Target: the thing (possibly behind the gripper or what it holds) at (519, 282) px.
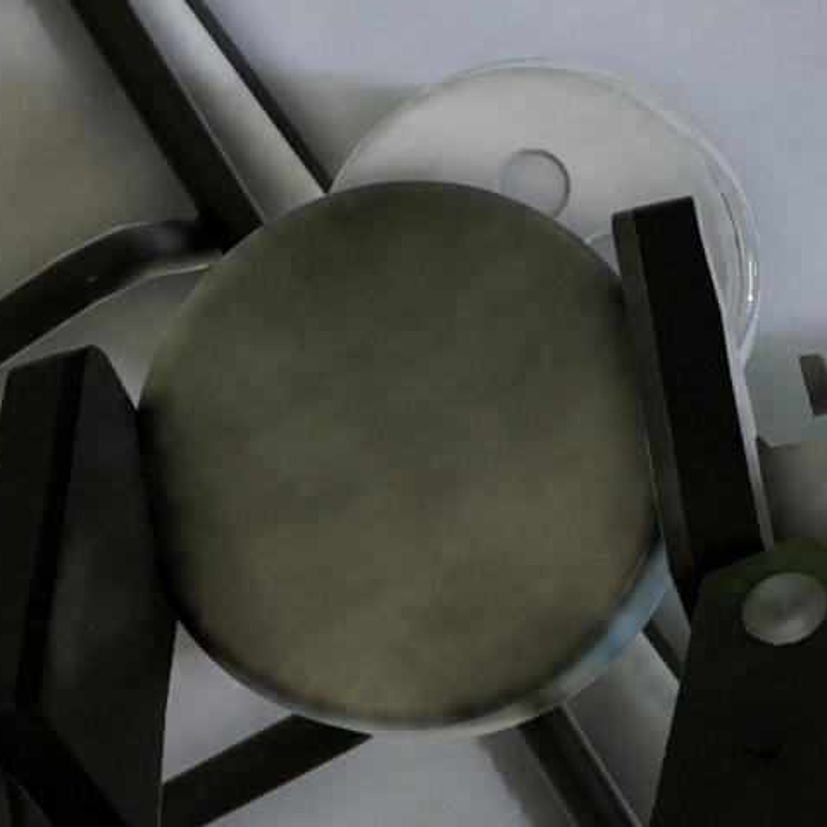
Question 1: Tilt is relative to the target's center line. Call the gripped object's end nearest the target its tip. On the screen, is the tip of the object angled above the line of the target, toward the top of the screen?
No
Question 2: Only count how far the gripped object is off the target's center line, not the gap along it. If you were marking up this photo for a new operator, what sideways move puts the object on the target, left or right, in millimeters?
Right, 6.6 mm
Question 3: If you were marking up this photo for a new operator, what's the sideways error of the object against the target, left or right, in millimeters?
Left, 6.6 mm
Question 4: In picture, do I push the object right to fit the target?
Yes
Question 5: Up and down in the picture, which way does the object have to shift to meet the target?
Up
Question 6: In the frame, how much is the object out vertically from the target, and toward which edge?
16.4 mm, toward the bottom edge
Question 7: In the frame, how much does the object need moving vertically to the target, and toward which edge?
16.4 mm, toward the top edge
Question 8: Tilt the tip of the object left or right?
Left
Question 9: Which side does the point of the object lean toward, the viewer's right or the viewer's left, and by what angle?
The viewer's right, 4°
